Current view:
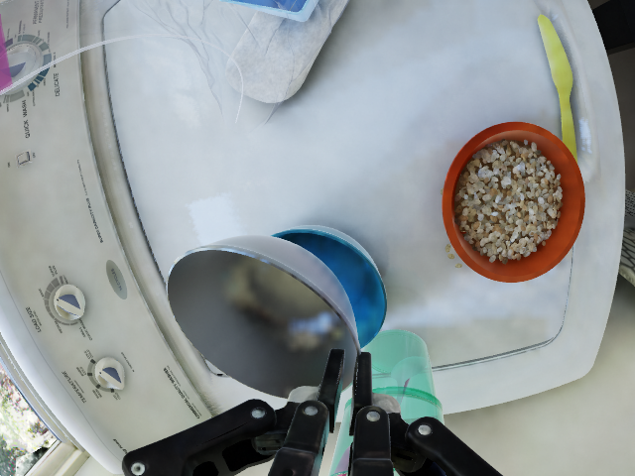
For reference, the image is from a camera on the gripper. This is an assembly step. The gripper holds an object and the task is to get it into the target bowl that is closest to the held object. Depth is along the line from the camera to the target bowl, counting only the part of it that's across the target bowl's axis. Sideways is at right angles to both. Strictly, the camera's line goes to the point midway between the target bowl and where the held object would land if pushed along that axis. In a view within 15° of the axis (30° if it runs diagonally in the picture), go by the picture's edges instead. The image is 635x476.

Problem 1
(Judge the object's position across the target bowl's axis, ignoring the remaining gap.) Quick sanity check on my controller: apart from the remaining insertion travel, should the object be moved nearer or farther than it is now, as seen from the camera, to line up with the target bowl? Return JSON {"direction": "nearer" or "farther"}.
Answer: {"direction": "farther"}

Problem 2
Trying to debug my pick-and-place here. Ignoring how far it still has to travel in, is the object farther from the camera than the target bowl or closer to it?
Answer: Closer

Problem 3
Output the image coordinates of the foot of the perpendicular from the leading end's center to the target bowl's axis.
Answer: x=305, y=310

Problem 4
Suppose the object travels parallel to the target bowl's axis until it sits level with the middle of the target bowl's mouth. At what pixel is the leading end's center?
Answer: x=289, y=280

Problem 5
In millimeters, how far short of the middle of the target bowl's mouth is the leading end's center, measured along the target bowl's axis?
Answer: 11.0 mm

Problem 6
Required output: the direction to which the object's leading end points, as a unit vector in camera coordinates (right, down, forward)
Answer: [0.28, -0.45, 0.85]

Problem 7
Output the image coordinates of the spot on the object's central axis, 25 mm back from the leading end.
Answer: x=269, y=311

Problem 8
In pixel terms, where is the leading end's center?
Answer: x=284, y=287

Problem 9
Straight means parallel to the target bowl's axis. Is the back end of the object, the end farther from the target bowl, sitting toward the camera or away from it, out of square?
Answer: Away from it

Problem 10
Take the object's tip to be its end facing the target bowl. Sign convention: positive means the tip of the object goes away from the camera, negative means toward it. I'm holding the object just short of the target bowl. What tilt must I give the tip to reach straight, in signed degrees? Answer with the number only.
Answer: 9

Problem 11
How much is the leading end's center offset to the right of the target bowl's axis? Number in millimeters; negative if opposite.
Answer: -20.1

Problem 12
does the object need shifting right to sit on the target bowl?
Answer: yes

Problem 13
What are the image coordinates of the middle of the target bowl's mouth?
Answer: x=309, y=302
